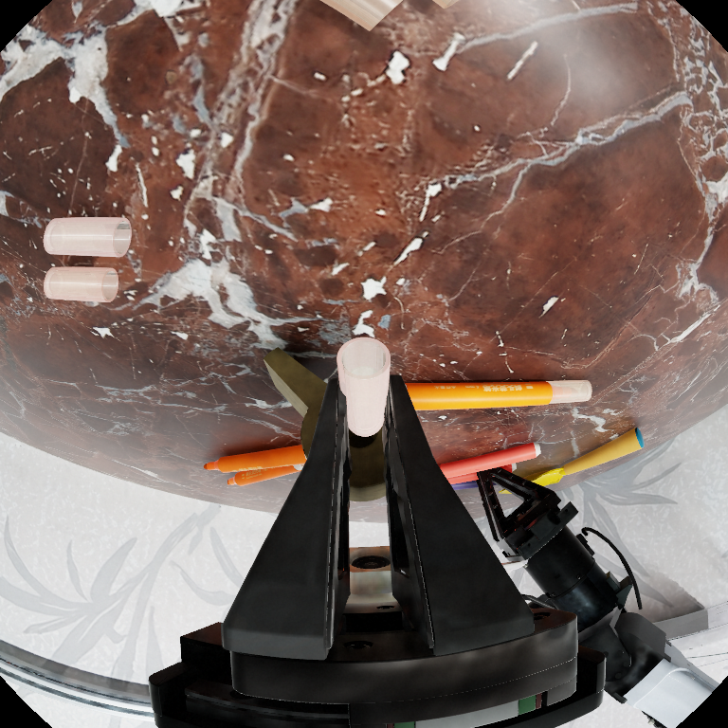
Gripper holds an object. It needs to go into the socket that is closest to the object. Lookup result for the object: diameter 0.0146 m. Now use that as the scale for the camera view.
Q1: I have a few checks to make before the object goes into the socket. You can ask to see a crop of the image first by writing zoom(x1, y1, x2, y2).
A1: zoom(300, 300, 460, 460)
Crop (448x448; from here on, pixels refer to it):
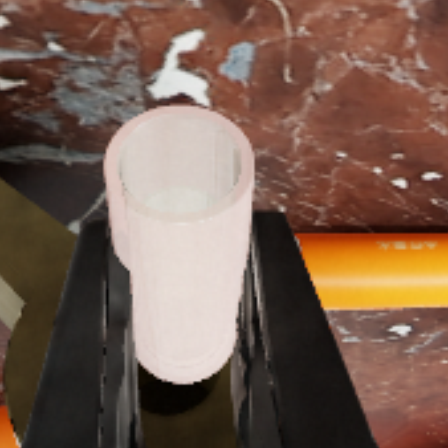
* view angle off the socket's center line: 25°
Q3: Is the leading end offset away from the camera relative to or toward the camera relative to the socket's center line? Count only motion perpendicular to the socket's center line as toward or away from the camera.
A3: toward
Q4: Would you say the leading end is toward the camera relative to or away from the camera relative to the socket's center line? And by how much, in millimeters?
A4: toward, 2 mm
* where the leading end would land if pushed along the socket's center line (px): (184, 374)
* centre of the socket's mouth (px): (167, 364)
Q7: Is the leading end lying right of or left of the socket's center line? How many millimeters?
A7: right, 2 mm
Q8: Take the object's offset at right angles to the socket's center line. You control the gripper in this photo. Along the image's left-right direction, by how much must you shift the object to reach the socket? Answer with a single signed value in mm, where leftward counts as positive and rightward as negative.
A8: +2 mm
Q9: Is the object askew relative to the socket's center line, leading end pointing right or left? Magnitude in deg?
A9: left, 1°
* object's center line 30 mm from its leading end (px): (179, 196)
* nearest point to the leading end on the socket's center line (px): (163, 321)
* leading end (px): (182, 332)
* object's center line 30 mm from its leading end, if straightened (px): (176, 197)
